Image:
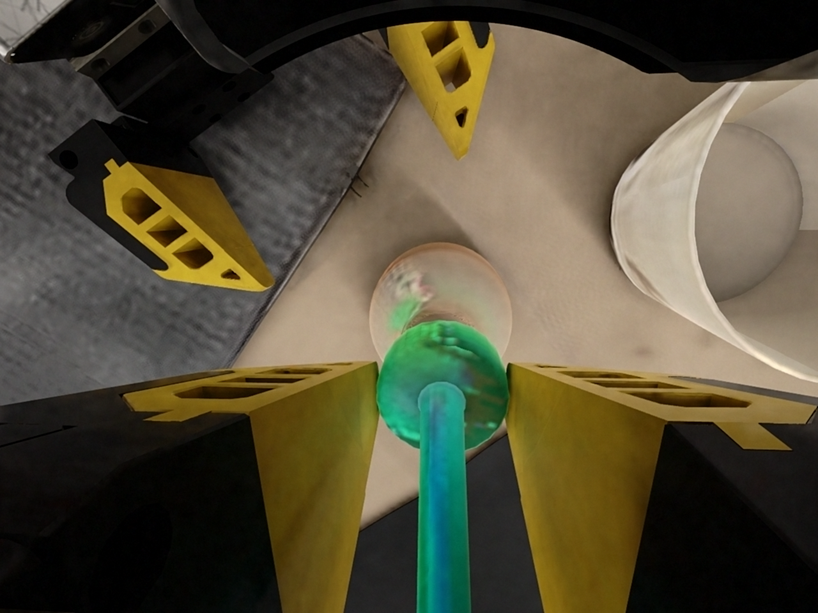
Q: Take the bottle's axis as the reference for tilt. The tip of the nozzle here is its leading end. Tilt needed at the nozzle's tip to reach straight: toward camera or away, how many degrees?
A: Away, 8°
